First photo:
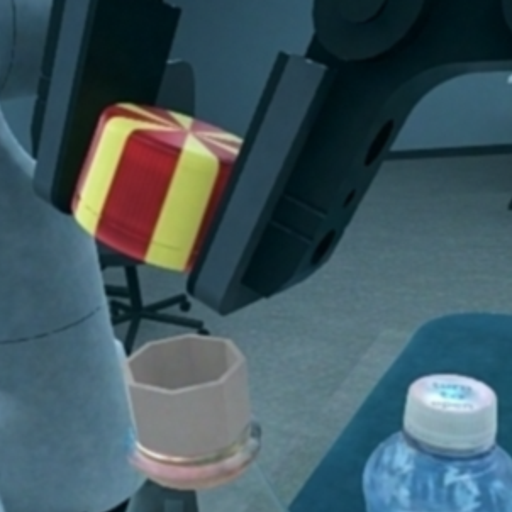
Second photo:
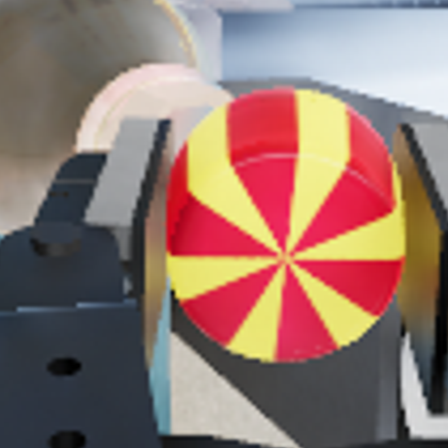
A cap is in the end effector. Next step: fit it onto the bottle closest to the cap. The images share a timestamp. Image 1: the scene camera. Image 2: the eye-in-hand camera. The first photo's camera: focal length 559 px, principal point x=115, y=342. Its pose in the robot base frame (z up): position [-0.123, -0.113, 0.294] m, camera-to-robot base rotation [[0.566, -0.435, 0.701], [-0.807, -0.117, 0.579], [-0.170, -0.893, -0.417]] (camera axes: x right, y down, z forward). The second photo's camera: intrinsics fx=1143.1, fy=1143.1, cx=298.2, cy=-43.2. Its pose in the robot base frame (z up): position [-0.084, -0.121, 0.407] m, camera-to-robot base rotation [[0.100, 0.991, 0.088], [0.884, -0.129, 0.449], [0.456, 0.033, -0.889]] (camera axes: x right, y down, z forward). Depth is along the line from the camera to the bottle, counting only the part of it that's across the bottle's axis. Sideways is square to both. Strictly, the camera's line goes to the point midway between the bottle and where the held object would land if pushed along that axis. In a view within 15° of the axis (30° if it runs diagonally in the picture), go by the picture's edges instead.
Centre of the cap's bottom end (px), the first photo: x=155, y=229
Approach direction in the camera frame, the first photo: [0.17, 0.89, 0.42]
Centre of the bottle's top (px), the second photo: x=203, y=172
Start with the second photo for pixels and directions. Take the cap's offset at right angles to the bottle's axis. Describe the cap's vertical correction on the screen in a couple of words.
Move it down
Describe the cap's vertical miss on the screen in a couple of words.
Too far up
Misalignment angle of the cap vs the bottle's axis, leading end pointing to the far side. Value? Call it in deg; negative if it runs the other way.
17
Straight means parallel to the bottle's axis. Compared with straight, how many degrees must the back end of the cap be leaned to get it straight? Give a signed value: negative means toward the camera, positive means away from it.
+17°
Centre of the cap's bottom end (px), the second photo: x=283, y=197
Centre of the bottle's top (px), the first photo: x=181, y=361
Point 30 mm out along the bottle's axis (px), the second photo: x=287, y=216
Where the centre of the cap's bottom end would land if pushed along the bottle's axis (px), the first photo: x=174, y=365
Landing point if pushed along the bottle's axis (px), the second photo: x=203, y=157
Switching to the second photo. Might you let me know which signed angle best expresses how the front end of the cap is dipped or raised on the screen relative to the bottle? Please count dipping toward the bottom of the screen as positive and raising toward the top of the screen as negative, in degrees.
-21°
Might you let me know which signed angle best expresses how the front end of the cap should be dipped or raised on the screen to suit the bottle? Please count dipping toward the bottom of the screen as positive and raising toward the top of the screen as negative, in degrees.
+21°
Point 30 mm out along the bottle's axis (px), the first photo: x=162, y=219
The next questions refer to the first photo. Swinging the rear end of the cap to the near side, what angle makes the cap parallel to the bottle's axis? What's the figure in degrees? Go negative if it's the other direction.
-9
